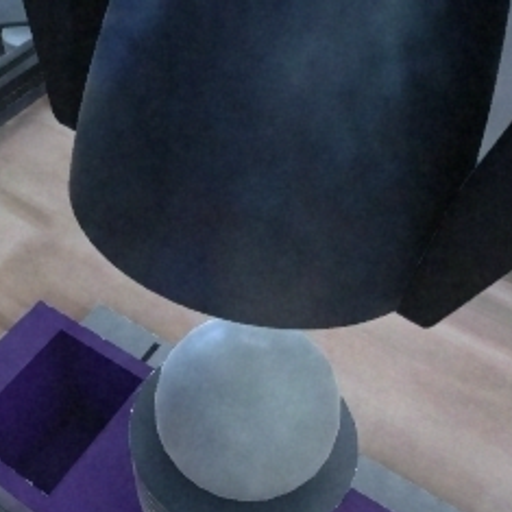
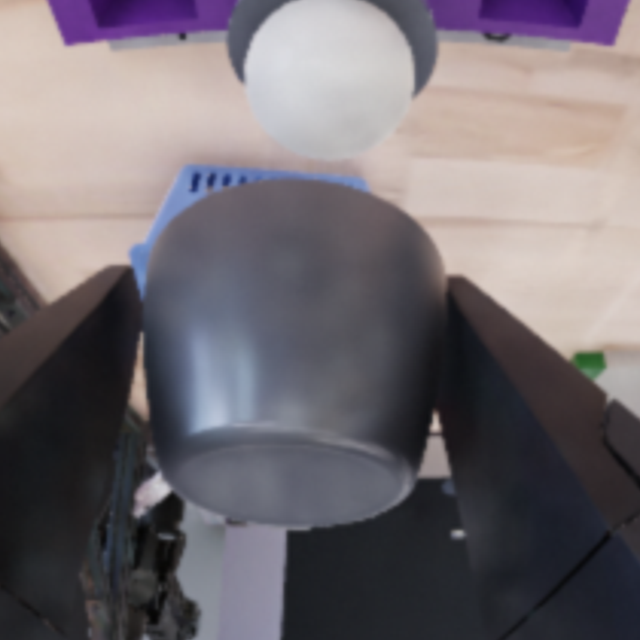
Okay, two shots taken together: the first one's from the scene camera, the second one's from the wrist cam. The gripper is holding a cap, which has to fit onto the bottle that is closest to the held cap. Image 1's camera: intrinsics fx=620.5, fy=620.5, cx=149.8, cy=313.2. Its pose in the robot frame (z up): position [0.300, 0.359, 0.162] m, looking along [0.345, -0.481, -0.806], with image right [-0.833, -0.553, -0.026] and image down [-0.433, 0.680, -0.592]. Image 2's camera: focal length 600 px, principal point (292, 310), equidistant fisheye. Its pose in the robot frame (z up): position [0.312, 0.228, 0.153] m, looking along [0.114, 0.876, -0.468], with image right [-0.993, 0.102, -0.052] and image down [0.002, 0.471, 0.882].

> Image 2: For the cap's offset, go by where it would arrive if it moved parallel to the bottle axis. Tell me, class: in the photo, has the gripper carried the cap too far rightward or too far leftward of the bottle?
It has carried it too far leftward.
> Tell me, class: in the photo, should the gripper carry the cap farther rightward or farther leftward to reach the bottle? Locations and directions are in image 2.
It should carry it farther rightward.
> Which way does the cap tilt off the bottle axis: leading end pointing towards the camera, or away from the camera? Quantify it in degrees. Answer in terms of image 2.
Away, 10.9°
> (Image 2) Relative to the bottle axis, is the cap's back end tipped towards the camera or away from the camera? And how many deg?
Towards, 10.9°
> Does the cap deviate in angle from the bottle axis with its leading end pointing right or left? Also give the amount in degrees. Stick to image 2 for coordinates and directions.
Left, 1.1°
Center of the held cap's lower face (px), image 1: (254, 195)
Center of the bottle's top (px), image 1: (255, 355)
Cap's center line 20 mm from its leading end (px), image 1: (300, 28)
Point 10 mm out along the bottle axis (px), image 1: (262, 319)
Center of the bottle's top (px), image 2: (327, 134)
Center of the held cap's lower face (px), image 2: (295, 294)
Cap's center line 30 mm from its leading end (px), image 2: (288, 482)
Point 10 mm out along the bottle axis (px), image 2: (326, 176)
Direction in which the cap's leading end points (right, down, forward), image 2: [0.03, -0.78, 0.63]
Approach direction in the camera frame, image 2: [0.05, -0.88, 0.47]
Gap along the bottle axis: 33.1 mm
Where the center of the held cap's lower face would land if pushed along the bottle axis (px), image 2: (304, 136)
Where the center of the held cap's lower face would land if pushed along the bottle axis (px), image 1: (232, 344)
